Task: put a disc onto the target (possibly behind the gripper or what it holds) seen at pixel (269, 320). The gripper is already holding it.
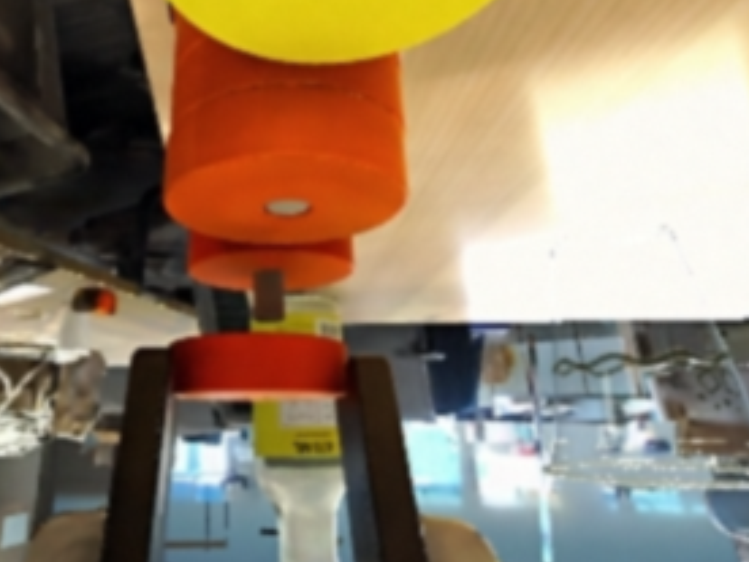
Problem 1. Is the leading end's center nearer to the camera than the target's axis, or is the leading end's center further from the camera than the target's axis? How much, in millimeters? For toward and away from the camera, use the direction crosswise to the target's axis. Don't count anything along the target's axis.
Can't tell exactly from this view: probably between 14 mm nearer and 1 mm further. I'd look again from closer, or from another side.

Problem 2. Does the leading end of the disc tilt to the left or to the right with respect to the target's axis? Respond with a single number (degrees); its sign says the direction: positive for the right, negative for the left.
0
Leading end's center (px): (257, 345)
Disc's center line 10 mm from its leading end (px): (257, 395)
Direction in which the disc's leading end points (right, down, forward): [0.00, -0.94, 0.33]
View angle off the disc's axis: 82 deg
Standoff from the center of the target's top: 6 mm
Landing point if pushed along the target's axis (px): (257, 318)
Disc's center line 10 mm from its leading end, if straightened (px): (257, 395)
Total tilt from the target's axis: 1 deg
